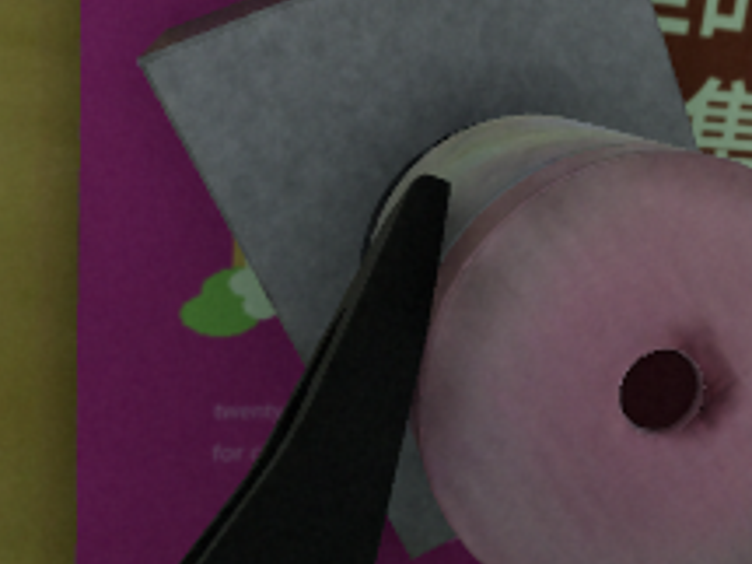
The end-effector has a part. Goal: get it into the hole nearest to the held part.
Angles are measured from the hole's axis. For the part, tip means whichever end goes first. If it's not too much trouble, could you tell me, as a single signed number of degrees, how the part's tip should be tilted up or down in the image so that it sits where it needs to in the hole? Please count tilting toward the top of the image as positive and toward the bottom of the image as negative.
+7°

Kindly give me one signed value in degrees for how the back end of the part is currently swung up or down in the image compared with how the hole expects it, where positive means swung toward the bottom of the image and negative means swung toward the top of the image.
-7°

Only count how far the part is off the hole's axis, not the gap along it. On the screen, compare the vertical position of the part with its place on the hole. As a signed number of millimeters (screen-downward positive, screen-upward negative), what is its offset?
-3.2 mm

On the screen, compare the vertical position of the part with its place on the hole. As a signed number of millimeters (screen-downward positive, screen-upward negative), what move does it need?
+3.2 mm

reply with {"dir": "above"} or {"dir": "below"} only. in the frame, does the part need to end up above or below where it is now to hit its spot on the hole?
{"dir": "below"}
